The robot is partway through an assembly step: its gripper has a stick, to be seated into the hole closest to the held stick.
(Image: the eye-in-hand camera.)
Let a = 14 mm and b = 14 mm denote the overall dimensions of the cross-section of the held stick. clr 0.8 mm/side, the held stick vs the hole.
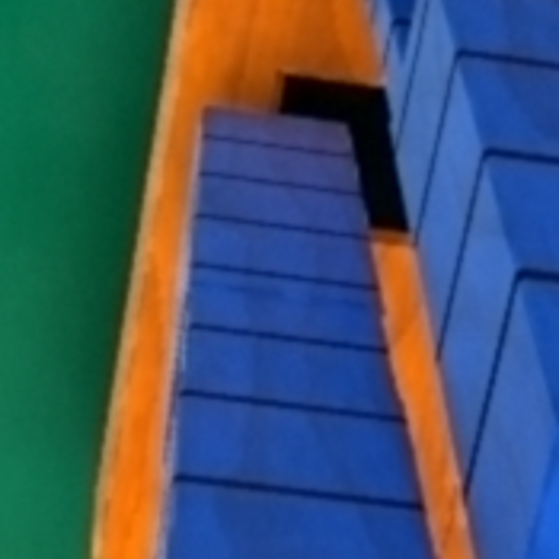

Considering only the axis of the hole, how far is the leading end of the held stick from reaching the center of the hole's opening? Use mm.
4.4 mm
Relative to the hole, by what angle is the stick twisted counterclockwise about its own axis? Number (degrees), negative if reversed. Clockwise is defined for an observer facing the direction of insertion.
1
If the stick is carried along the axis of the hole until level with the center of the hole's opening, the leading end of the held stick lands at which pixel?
(263, 164)
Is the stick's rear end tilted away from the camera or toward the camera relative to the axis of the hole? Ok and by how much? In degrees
13° toward
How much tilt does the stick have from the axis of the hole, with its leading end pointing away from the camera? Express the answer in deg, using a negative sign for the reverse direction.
13
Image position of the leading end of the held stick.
(265, 184)
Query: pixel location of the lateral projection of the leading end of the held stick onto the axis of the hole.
(353, 179)
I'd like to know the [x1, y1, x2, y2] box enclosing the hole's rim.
[254, 72, 447, 243]
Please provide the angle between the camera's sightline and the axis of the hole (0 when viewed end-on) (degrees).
26
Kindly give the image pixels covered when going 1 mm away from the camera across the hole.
9.2
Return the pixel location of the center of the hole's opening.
(350, 159)
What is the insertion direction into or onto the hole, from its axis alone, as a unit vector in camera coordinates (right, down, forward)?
[-0.09, -0.39, 0.91]
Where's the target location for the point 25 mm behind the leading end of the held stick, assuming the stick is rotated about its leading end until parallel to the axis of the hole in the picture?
(274, 312)
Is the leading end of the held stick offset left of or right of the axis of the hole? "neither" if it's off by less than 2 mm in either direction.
Left
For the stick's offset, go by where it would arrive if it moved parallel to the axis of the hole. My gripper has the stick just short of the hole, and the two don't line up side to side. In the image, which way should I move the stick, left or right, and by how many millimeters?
Right, 8.5 mm
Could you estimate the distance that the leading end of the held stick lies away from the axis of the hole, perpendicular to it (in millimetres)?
8.5
